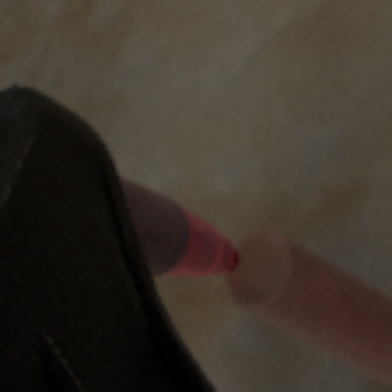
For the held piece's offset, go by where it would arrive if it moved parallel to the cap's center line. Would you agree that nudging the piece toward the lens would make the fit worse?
No
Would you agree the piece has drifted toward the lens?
No
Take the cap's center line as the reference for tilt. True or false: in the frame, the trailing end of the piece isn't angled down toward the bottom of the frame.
False
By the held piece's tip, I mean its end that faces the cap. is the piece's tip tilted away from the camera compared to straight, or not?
yes
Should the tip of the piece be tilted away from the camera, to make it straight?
No
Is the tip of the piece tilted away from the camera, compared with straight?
Yes
